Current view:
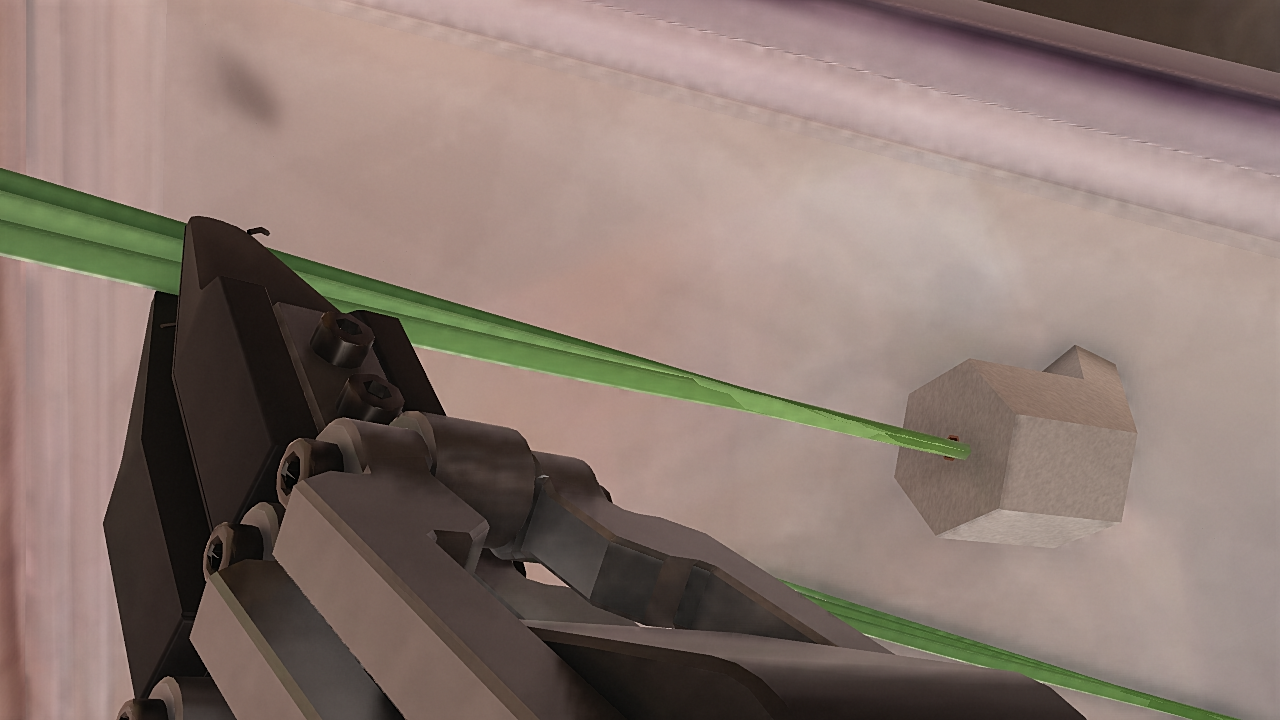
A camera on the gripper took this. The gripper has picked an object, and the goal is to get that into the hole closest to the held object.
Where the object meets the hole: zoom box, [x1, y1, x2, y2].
[880, 400, 1010, 530]
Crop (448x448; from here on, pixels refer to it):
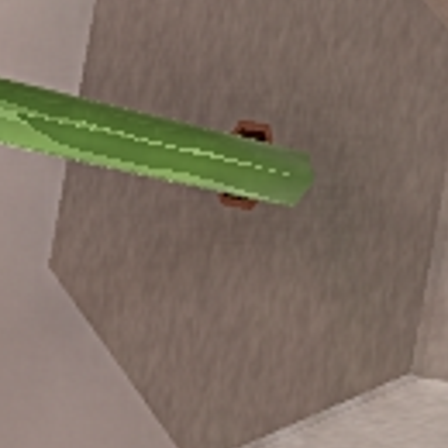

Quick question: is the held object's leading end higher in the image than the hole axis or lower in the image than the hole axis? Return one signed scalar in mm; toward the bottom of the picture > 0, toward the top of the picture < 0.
0.5

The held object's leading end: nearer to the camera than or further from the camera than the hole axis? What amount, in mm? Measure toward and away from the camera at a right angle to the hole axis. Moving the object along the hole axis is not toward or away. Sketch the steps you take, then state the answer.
Leading end at (297, 180), hole at (245, 165)
Gap along the axis ≈ 1.8 mm
Pushed straight in, it lands at (319, 183)
Its miss has a component of 75.5 px nearer to the camera
Scale that way ≈ 11.45 px/mm
Offset = 75.5 / 11.45 = 6.6 mm
Answer: Nearer, 6.6 mm

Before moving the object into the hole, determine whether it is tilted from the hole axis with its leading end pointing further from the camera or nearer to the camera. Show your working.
If it were straight, the object would be seen about 47° from end-on
It's seen about 37° from end-on
Its rear end leans 47 - 37 = 10° nearer to the camera, so its leading end points further from the camera
Answer: Further

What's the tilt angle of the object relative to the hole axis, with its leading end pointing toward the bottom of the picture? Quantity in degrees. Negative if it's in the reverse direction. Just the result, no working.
4

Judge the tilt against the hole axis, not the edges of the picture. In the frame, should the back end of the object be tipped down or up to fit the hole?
down
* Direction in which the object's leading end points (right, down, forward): [0.77, 0.20, 0.61]
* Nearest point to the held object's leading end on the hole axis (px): (224, 162)
